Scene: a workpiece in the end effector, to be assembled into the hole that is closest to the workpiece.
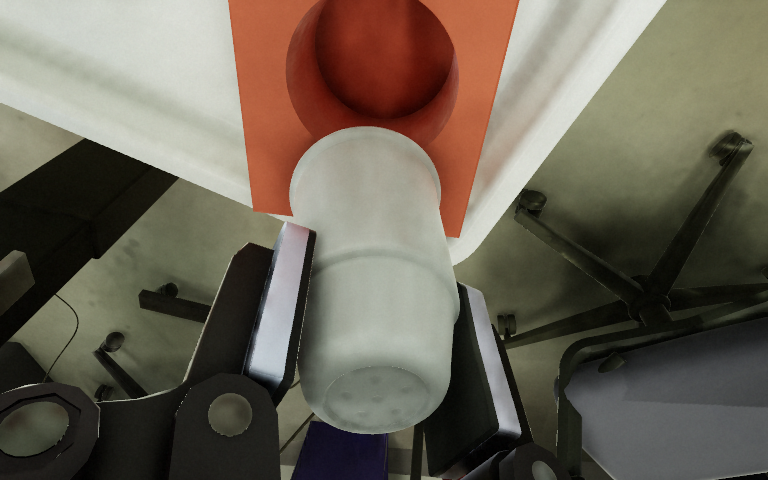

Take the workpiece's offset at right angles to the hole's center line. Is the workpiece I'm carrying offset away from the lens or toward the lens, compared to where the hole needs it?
It's offset away from the lens.
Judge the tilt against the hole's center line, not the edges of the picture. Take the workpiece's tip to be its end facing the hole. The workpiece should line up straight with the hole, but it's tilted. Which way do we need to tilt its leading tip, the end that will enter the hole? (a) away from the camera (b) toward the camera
b
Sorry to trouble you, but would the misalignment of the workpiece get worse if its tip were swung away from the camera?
Yes
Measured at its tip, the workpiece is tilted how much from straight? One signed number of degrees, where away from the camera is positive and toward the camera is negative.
+4°
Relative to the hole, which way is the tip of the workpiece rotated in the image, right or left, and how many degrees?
Left, 8 degrees
